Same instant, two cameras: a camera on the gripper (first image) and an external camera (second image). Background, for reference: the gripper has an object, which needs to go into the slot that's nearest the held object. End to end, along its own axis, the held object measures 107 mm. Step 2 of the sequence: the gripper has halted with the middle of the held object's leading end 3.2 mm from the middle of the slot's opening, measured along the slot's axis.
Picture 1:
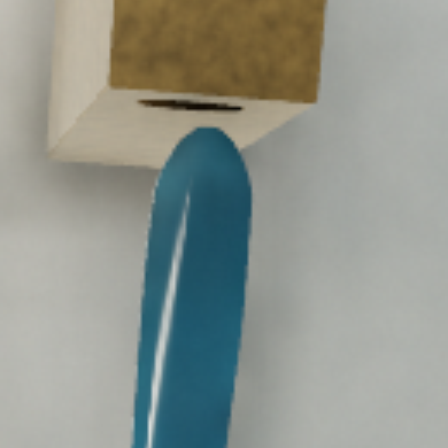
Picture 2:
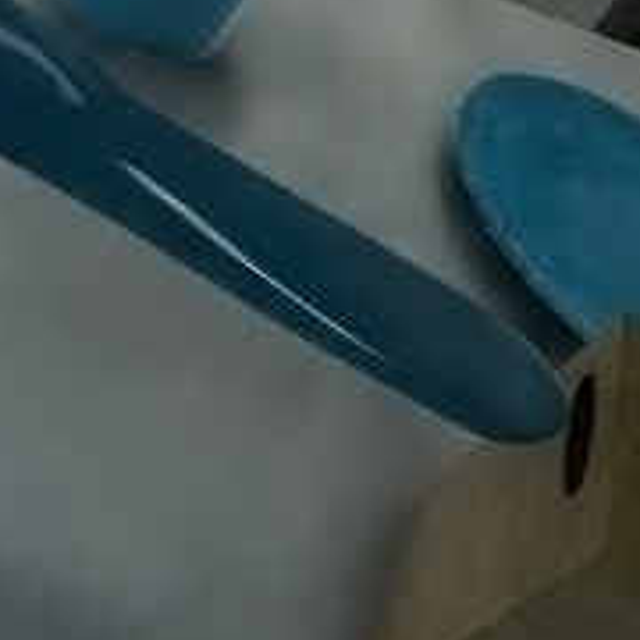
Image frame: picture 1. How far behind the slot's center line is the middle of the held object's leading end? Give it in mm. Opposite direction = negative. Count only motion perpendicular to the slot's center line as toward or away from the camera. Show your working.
Picture 1: leading end at (208, 128), slot at (190, 105)
Picture 2: leading end at (564, 418), slot at (580, 431)
Let g be the gap along the axis, d the offset away from picture 1's camera, and s the offset to the right in picture 1
s ≈ 2.5 mm
In picture 1 it looks 2.7 mm out along the axis: 0.97 g + 0.23 d = 2.7
In picture 2 it looks -0.3 mm across the axis (down is positive): 0.86 d + 0.52 s = -0.3
Solving: g = 3.2 mm, d = -1.9 mm
Final answer: -1.9
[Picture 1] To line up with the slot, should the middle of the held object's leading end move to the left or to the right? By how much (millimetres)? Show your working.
Leading end at (208, 128), slot at (190, 105)
Gap along the axis ≈ 3.2 mm
Pushed straight in, it lands at (210, 102)
Its miss has a component of 20.0 px to the right
Scale that way ≈ 8.03 px/mm
Offset = 20.0 / 8.03 = 2.5 mm
Final answer: Left, 2.5 mm
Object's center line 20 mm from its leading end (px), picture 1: (194, 288)
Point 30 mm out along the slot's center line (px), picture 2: (299, 268)
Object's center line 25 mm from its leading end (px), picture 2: (321, 275)
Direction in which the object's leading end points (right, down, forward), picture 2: [0.84, 0.52, 0.11]
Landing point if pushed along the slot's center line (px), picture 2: (593, 435)
